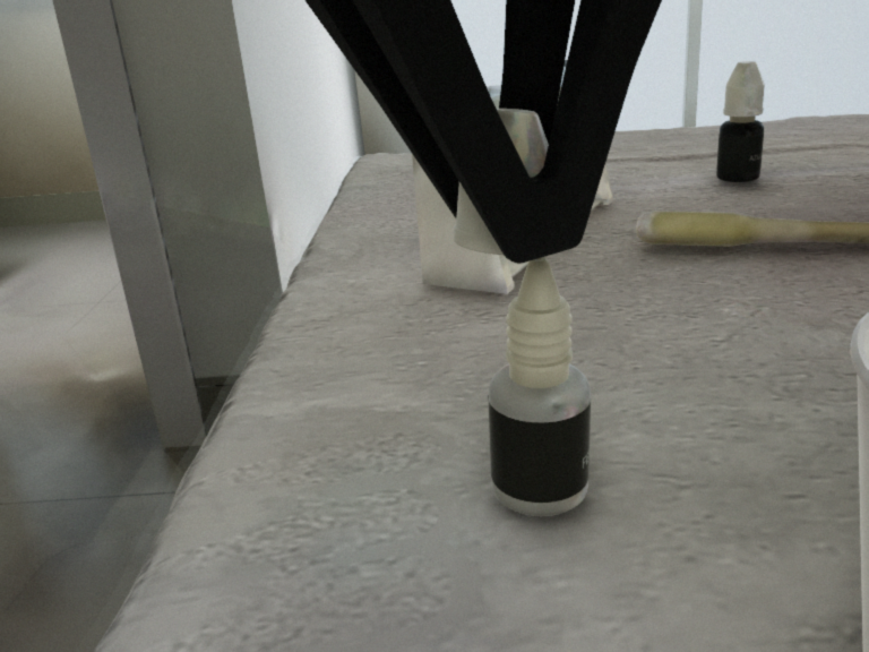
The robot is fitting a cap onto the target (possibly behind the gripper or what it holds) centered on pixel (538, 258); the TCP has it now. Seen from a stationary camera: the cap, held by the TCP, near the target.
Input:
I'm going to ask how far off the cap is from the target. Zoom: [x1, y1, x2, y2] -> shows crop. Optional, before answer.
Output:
[330, 90, 550, 310]
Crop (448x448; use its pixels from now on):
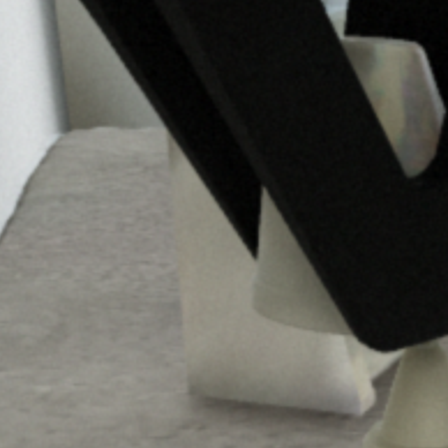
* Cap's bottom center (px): [349, 312]
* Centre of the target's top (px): [424, 343]
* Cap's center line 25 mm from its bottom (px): [373, 48]
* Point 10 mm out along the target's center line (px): [422, 244]
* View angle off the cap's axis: 77°
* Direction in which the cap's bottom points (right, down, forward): [-0.06, 0.94, 0.33]
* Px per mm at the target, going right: 10.3
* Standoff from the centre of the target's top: 3.8 mm
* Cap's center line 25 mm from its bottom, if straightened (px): [338, 50]
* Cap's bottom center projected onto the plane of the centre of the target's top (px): [350, 348]
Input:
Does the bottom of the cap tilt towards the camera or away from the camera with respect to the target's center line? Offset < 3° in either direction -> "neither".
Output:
Towards
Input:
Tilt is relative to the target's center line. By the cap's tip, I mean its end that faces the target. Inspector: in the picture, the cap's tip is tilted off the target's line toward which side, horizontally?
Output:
Left
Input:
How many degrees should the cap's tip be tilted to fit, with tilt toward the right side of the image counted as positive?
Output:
7°
